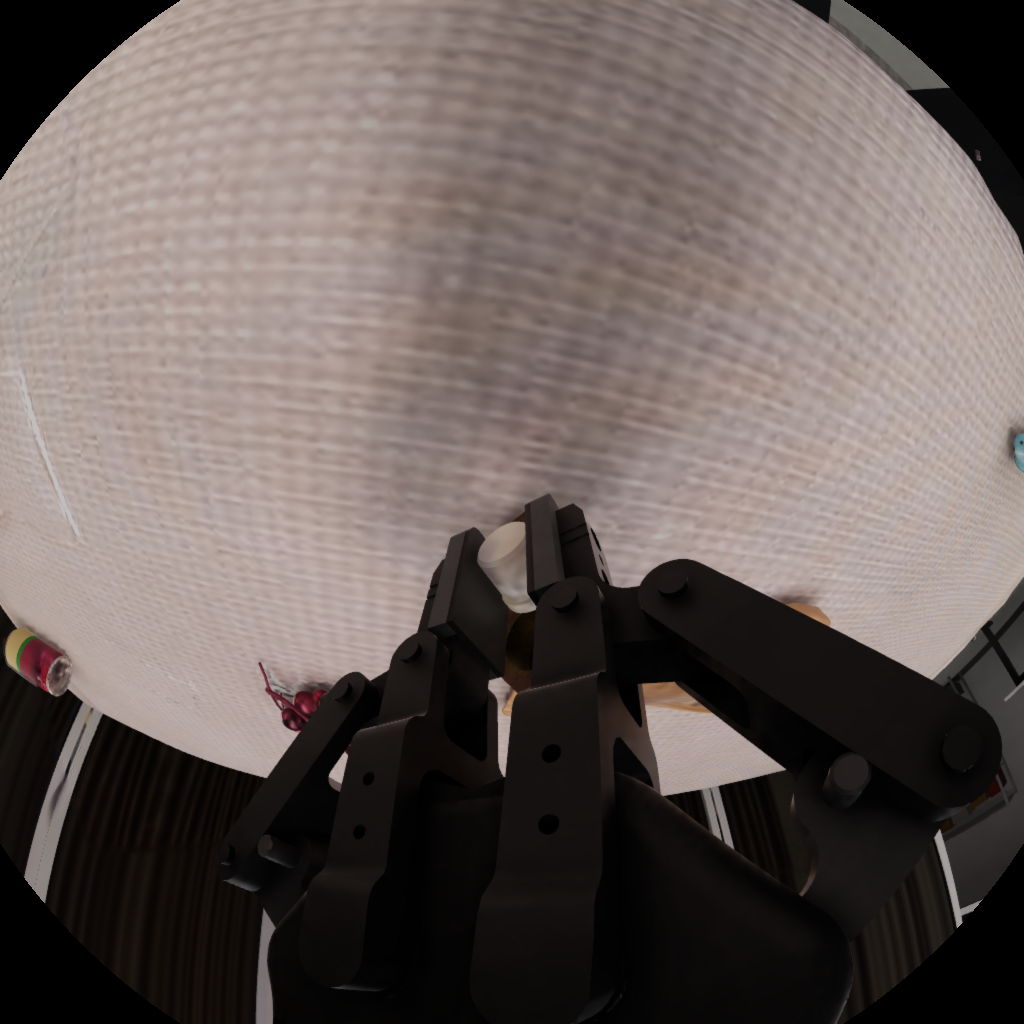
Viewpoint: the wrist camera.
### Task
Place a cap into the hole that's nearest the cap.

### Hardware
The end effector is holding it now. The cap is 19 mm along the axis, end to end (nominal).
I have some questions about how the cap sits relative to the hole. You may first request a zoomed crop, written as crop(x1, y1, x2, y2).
crop(400, 520, 650, 770)
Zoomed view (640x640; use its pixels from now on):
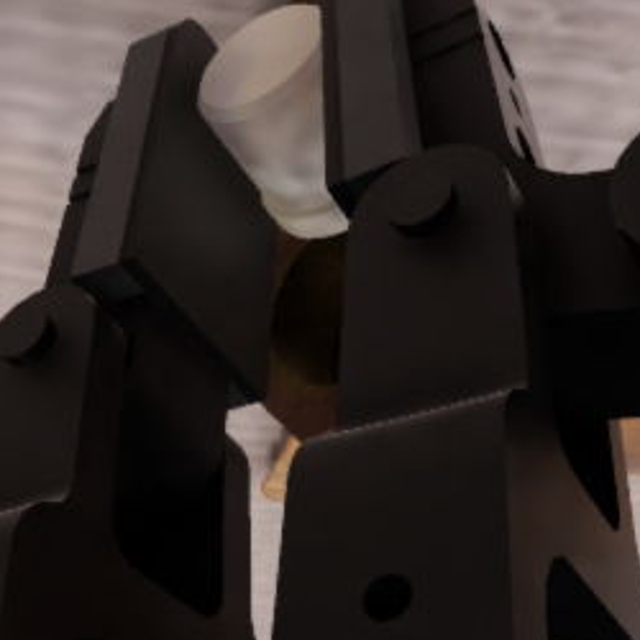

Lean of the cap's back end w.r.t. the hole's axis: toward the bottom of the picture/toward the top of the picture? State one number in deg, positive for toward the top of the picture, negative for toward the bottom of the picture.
+15

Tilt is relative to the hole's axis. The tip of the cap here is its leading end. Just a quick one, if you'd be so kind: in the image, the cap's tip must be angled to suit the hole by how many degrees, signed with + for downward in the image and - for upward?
-15°

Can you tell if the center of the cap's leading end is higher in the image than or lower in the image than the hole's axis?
Higher

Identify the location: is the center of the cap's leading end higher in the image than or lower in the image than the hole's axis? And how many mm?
11 mm higher

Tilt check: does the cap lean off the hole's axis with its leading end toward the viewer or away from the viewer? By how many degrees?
1° away

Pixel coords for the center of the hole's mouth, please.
(342,297)

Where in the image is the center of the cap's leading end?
(344,178)

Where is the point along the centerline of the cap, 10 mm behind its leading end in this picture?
(301,113)

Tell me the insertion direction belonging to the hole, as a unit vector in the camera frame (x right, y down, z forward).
[0.66, 0.58, 0.48]

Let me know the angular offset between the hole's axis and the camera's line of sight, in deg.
49

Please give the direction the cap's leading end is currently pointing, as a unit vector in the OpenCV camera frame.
[0.48, 0.76, 0.44]

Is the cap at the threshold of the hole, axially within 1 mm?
No

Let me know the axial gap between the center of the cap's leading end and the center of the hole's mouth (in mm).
12

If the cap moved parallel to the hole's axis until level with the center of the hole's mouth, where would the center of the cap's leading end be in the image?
(408,226)

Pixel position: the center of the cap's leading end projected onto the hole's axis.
(275,253)

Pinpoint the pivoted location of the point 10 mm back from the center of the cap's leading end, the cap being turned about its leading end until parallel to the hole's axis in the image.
(283,131)
